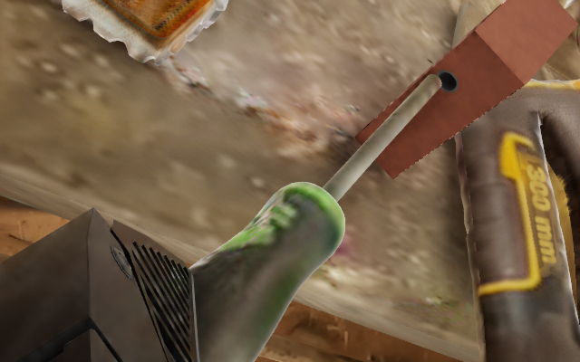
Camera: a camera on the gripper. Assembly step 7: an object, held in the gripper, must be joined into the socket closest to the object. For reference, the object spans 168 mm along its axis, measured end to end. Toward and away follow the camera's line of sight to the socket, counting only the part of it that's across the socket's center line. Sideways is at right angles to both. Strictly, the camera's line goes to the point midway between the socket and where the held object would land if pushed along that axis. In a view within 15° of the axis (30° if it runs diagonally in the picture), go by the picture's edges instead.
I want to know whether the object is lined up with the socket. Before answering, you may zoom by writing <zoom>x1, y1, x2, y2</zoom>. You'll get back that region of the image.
<zoom>380, 40, 480, 140</zoom>
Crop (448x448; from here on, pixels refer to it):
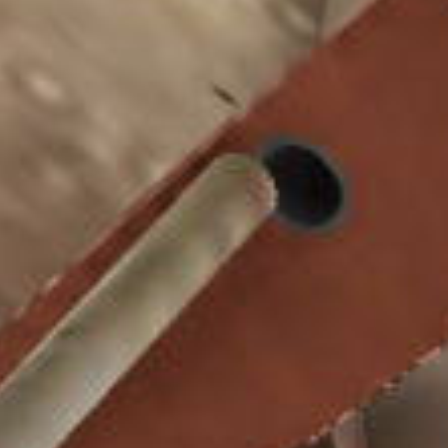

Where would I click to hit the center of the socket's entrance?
(300, 185)

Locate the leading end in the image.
(246, 182)

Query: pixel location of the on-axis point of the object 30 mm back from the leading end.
(39, 390)

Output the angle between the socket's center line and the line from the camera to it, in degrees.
40.4°

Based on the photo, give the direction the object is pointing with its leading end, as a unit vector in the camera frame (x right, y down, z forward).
[0.60, -0.56, 0.58]

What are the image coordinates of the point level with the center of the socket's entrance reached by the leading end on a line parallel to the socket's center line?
(257, 171)

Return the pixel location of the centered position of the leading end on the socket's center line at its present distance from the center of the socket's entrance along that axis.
(289, 196)

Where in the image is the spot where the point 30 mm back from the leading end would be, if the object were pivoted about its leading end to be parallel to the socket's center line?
(32, 389)

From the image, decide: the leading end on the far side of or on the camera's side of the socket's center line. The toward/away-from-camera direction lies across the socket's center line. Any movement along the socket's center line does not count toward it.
far side

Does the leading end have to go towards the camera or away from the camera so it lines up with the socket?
towards

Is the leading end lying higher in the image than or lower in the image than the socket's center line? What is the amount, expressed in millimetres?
higher, 3.0 mm

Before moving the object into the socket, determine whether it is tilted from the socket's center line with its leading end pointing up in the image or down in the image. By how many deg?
up, 0.8°
